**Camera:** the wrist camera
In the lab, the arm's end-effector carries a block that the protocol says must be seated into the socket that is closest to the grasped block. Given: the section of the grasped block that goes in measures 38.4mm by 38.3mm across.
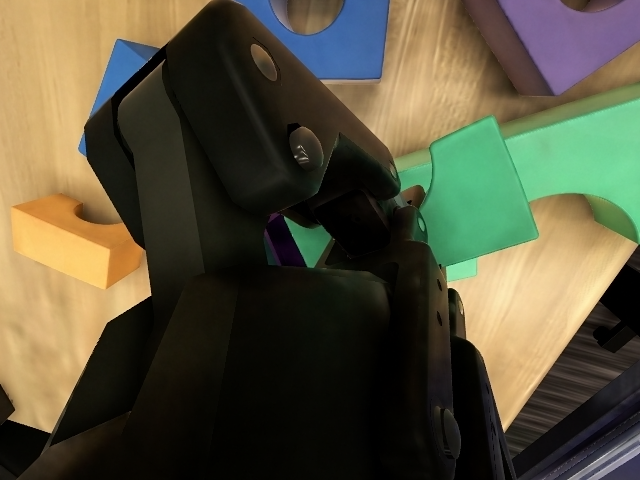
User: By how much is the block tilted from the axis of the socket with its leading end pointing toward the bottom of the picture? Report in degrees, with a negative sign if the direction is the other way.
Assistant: 10
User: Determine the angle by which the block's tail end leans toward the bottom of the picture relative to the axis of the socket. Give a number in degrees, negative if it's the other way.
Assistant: -10
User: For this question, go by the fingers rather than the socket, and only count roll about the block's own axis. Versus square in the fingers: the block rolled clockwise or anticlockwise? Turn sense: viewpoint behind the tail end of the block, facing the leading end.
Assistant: clockwise
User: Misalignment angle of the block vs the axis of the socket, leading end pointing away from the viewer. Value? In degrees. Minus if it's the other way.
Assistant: -1
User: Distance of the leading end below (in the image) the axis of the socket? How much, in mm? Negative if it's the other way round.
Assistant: 1
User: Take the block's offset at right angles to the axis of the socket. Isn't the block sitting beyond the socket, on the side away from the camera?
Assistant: No
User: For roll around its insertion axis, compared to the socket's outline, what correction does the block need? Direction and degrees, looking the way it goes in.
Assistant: Counterclockwise 8°
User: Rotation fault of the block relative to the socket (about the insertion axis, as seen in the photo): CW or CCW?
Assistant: CW
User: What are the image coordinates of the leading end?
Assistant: (319, 245)
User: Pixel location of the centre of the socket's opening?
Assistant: (301, 247)
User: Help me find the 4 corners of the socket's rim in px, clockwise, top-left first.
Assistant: (264, 226), (304, 196), (329, 262), (298, 305)
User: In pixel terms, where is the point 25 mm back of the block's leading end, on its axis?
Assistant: (370, 225)
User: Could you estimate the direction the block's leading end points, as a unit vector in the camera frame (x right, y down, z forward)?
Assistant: [-0.83, 0.33, 0.45]
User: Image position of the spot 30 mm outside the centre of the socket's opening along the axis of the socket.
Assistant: (359, 236)
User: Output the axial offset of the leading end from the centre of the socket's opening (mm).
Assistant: 14
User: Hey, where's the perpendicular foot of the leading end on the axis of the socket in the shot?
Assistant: (326, 242)
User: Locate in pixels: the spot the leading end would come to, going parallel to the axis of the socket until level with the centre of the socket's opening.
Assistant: (293, 250)
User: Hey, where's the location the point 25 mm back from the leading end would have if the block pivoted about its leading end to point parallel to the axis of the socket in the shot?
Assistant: (372, 235)
